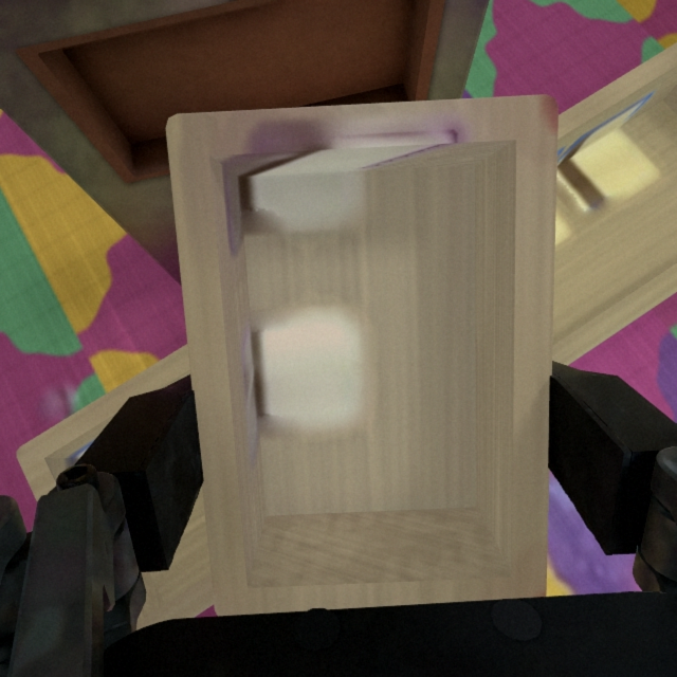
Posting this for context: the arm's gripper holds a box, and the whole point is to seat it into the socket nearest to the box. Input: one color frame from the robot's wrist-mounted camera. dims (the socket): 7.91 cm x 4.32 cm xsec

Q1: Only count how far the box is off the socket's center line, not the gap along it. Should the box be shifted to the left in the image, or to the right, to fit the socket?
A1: It should be shifted to the left.
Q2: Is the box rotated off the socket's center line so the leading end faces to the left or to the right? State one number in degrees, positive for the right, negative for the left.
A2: 11
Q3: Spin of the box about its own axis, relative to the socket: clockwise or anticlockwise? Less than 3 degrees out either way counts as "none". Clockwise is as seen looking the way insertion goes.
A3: none
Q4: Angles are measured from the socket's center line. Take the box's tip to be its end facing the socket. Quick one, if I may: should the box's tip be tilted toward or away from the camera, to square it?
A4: Away
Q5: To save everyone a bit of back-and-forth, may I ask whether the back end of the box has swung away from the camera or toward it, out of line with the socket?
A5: Away
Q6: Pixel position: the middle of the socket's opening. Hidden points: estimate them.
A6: (259, 89)
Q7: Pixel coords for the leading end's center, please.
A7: (357, 128)
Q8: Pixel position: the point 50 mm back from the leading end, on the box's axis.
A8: (365, 344)
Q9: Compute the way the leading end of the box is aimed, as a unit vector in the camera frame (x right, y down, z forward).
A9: [-0.05, -0.98, -0.17]
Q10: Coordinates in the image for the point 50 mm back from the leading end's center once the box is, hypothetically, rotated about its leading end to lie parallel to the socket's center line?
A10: (414, 336)
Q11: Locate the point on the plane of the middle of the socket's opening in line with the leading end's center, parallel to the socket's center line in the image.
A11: (341, 69)
